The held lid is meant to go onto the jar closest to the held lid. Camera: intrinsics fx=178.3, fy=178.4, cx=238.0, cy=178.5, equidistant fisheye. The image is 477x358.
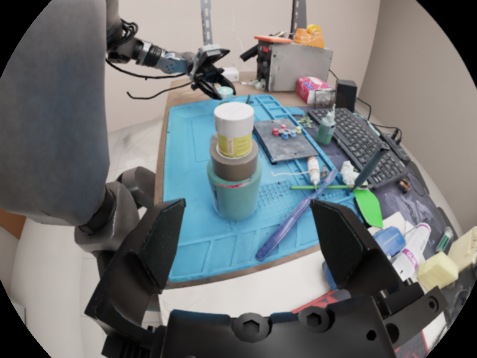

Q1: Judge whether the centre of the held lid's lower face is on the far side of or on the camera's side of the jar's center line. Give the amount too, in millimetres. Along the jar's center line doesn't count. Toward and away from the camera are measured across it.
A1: Unclear from this view: probably between 5.0 mm to the camera's side and 18.0 mm to the far side. A closer look or another angle would help.
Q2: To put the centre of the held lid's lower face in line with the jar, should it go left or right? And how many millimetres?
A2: Hard to tell from this view: somewhere between 1.0 mm left and 9.0 mm right. A closer look or another angle would help.
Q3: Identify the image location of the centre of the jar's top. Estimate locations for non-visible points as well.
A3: (225, 104)
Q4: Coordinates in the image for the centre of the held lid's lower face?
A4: (224, 94)
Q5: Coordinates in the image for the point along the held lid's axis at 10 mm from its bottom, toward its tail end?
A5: (224, 90)
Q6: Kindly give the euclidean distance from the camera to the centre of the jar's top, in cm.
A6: 42.7 cm
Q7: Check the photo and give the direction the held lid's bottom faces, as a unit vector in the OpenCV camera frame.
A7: [-0.09, 0.56, 0.82]
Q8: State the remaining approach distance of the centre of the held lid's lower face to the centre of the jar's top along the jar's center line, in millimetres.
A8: Hard to tell at this size: about 7 to 50 mm. A closer look would settle it.
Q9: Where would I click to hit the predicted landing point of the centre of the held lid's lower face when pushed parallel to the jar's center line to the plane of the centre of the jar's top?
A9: (224, 104)
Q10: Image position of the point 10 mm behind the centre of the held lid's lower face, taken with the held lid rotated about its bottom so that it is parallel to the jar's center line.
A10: (224, 90)
